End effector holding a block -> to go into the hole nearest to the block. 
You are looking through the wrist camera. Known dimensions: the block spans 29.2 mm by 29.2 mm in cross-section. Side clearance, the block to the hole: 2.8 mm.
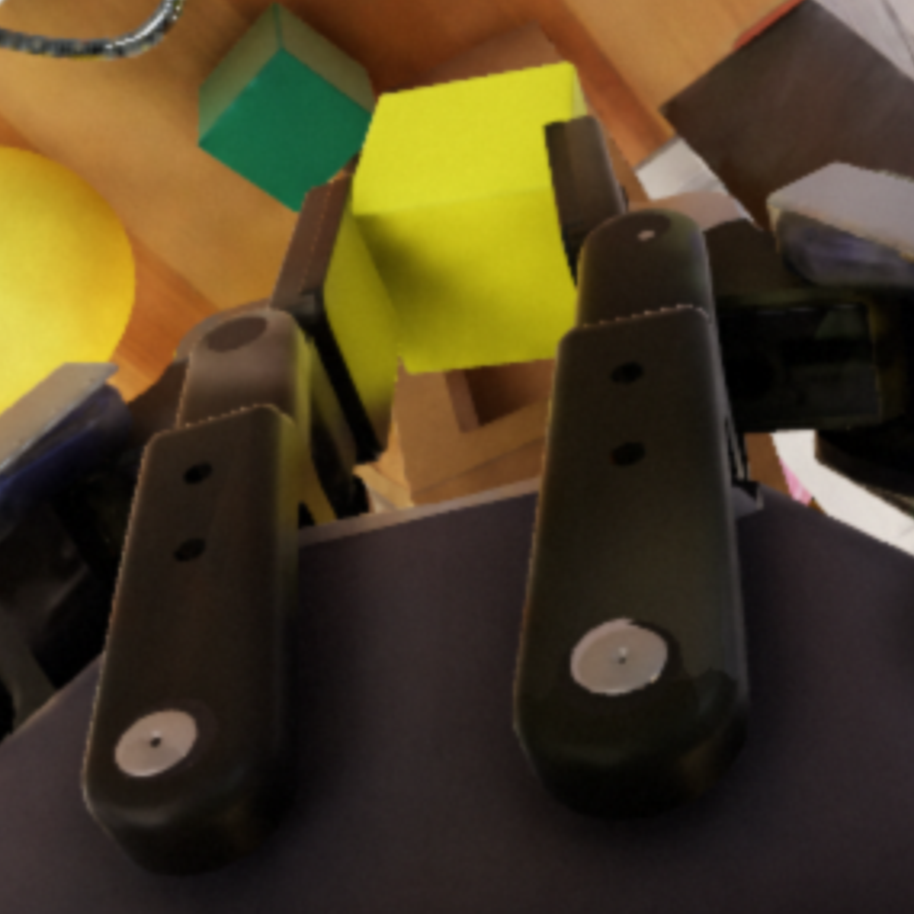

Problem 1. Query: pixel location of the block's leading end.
(515, 295)
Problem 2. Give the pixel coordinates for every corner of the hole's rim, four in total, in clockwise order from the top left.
(425, 304), (602, 222), (665, 342), (460, 436)
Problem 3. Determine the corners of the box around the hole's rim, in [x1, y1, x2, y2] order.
[425, 222, 665, 436]
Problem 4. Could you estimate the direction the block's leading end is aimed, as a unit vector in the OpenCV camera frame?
[0.27, 0.79, 0.55]
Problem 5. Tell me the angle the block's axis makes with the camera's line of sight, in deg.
50
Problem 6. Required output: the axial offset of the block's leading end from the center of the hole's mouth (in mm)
18.5
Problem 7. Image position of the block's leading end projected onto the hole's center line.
(495, 241)
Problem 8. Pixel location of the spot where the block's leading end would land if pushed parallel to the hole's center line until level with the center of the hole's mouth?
(557, 377)
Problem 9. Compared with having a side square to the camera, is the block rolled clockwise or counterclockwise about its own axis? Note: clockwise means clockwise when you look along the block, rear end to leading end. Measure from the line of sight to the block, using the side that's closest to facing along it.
clockwise
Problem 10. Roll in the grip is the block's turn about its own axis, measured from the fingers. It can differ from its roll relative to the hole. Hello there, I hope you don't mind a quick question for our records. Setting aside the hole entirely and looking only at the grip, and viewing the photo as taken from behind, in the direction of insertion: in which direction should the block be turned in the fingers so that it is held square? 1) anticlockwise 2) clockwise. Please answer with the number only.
1
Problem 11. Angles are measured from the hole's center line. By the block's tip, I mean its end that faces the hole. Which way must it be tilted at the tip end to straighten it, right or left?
right
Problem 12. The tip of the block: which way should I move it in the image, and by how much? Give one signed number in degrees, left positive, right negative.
-7°
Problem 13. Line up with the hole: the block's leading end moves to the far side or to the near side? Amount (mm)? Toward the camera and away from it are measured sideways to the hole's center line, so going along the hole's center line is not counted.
14.4 mm to the far side
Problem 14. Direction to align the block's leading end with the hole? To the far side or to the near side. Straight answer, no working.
far side
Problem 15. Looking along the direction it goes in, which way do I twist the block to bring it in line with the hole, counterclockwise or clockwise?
Twist it 18° counterclockwise.
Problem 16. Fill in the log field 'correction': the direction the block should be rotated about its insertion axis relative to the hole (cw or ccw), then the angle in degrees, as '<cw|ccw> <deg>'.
ccw 18
